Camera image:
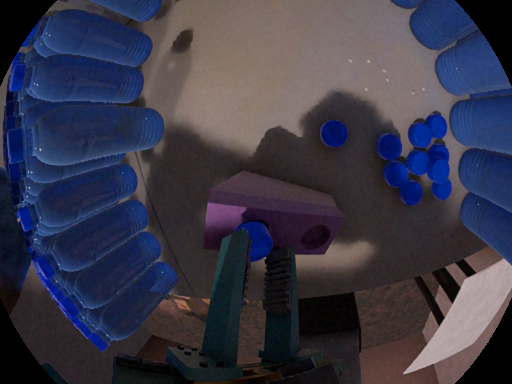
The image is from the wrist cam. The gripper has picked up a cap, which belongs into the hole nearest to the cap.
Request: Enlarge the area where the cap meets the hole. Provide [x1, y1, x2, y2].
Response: [210, 170, 310, 270]
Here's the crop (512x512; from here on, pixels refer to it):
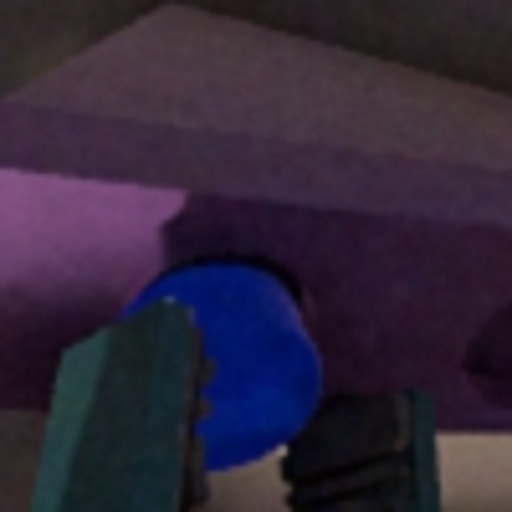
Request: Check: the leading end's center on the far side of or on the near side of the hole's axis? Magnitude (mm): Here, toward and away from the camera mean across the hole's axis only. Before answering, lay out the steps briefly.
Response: Leading end at [204, 344], hole at [220, 330]
Gap along the axis ≈ 6.2 mm
Pushed straight in, it lands at [199, 317]
Its miss has a component of 16.4 px to the near side
Scale that way ≈ 4.82 px/mm
Offset = 16.4 / 4.82 = 3.4 mm
Answer: 3.4 mm to the near side
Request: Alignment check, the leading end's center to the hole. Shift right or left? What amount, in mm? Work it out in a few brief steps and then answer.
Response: Leading end at [204, 344], hole at [220, 330]
Gap along the axis ≈ 6.2 mm
Pushed straight in, it lands at [199, 317]
Its miss has a component of 17.9 px left
Scale that way ≈ 6.51 px/mm
Offset = 17.9 / 6.51 = 2.7 mm
Answer: 2.7 mm right
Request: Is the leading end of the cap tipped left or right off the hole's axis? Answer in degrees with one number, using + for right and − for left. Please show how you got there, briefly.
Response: Leading end at [204, 344]
10 mm back along its center line: [222, 389]
If it were straight, that would be at [212, 391]
The difference has a component of 9.7 px right
At about 7.15 px/mm, that's 9.7 / 7.15 = 1.4 mm
Its tail end leans asin(1.4 / 10) = 8° that way, so its leading end points left
Answer: -8
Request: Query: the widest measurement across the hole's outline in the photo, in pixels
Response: 192
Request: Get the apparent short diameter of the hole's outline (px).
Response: 141
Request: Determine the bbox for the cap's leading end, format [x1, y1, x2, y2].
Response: [107, 264, 297, 415]
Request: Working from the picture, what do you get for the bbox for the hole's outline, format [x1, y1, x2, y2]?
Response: [123, 253, 314, 397]
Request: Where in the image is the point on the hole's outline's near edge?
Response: [206, 255]
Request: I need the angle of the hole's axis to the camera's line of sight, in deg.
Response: 42
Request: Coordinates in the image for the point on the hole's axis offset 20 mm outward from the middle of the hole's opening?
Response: [238, 423]
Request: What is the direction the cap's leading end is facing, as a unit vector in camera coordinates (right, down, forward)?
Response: [-0.27, -0.45, 0.85]
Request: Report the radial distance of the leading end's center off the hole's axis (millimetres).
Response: 4.4
